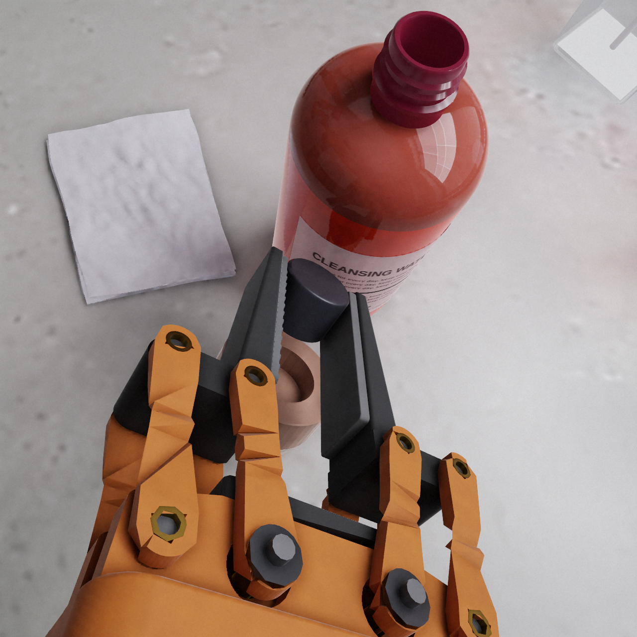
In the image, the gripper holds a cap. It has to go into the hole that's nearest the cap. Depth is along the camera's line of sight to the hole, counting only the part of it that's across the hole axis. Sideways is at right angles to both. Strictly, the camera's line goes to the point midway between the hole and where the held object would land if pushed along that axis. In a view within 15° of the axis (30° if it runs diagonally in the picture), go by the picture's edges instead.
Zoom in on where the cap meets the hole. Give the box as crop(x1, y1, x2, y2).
crop(150, 250, 360, 460)
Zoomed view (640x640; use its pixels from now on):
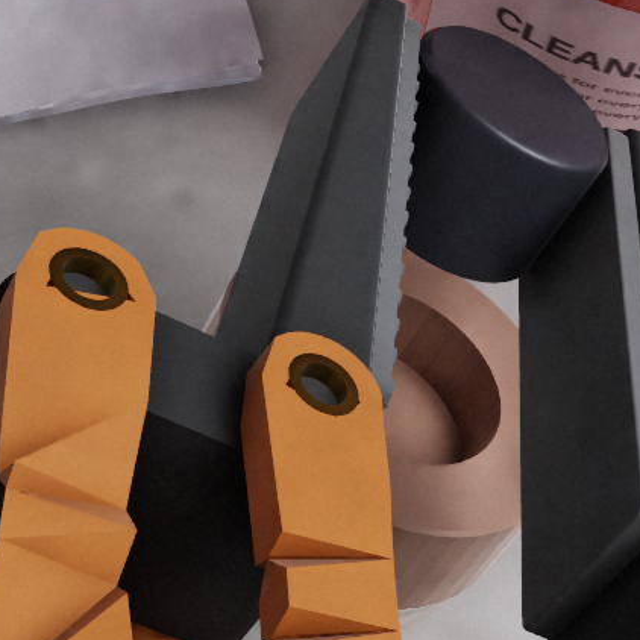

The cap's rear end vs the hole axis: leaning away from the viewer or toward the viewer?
away

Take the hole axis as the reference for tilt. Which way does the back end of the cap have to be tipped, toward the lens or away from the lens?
Toward the lens

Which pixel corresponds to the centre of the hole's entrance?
[401, 371]

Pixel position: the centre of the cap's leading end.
[438, 208]

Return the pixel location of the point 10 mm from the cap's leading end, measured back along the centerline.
[482, 147]

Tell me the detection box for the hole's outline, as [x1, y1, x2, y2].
[297, 285, 501, 464]

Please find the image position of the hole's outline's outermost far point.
[440, 312]

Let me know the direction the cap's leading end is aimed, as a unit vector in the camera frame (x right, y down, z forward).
[-0.54, 0.73, 0.43]

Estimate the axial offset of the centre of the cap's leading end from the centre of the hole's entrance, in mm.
26.1 mm

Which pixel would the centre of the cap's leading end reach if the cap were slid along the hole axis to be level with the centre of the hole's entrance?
[346, 345]

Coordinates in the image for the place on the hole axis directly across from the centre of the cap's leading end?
[496, 238]

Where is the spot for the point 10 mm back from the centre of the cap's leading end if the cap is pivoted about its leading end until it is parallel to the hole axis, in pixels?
[477, 150]
